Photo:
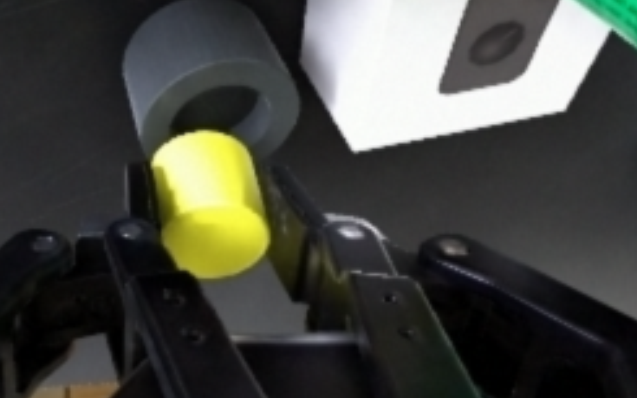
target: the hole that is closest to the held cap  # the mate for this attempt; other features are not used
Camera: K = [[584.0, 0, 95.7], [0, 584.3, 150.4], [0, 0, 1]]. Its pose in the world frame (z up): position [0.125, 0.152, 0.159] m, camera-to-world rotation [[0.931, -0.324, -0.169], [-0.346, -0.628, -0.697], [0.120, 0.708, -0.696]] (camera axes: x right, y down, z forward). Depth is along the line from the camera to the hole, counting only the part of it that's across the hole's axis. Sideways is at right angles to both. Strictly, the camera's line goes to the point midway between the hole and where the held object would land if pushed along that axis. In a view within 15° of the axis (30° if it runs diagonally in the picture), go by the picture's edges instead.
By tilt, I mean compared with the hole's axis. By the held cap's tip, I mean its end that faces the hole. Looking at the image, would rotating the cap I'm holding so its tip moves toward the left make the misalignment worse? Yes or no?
No
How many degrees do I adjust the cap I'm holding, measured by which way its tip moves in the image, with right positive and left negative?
-5°
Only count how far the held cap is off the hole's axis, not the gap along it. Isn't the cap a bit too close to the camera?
No
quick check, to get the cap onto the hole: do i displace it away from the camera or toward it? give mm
toward the camera, 4.4 mm
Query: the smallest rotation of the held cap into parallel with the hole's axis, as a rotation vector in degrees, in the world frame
[8, 5, 0]
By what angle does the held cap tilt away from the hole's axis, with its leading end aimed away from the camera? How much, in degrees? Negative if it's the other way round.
8
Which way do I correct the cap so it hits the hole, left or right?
right
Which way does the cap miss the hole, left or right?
left
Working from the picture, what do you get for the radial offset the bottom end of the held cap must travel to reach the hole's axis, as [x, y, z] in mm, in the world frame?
[10.1, 4.6, 0.0]
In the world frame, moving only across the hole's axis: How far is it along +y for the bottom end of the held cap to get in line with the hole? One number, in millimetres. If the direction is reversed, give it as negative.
4.6
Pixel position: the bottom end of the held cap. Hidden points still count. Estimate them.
[200, 170]
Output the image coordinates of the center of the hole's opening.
[220, 125]
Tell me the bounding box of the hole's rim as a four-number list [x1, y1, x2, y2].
[169, 84, 271, 161]
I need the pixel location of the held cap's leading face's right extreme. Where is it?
[250, 156]
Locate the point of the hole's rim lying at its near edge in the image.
[208, 89]
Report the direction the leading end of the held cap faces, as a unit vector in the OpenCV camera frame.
[0.02, -0.64, 0.77]
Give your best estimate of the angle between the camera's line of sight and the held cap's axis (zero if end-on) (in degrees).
43°
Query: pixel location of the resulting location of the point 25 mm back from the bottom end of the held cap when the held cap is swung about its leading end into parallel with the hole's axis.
[222, 238]
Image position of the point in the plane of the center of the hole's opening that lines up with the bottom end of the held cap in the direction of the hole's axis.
[192, 145]
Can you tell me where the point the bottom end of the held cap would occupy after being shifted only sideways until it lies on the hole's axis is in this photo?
[229, 150]
